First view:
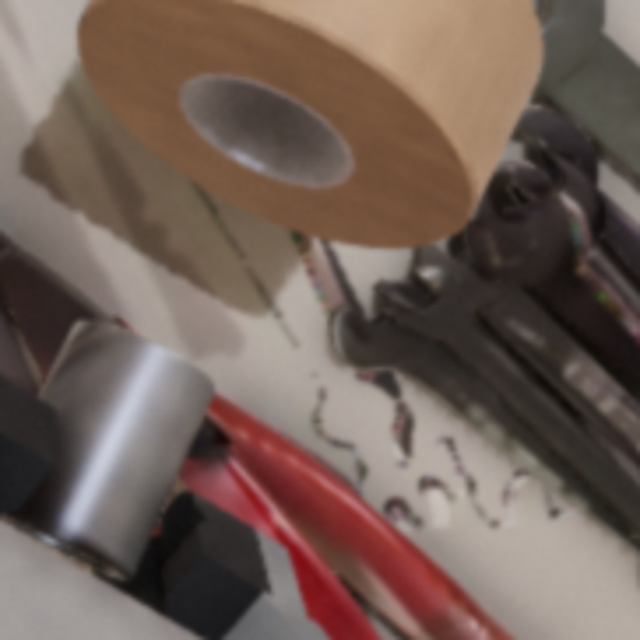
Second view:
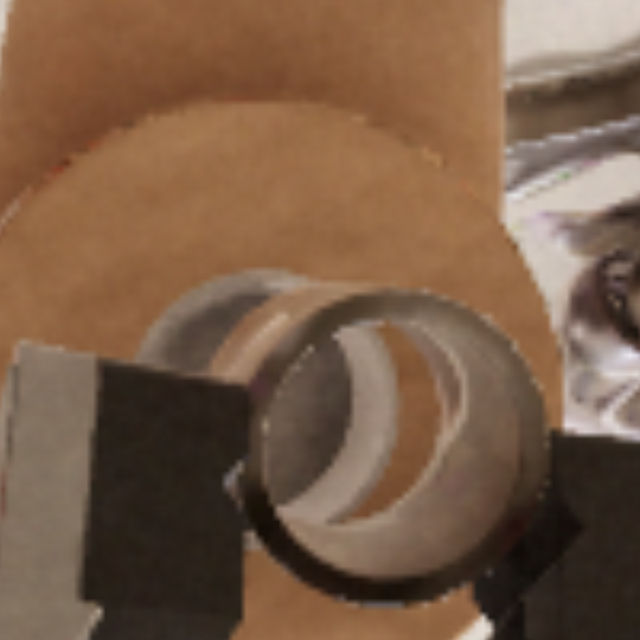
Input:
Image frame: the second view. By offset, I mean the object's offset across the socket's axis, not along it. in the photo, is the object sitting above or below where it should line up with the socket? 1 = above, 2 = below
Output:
1

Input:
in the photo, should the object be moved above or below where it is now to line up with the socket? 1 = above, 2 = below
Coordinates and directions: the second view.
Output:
2

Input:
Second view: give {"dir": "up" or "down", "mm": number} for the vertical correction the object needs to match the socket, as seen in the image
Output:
{"dir": "down", "mm": 2.0}

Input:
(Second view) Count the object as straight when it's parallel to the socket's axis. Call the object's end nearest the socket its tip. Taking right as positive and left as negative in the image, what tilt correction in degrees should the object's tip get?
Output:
-3.2°

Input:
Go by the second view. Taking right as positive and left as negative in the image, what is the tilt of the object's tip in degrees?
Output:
3.2°

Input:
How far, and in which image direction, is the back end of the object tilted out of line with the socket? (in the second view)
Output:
3.2° to the left
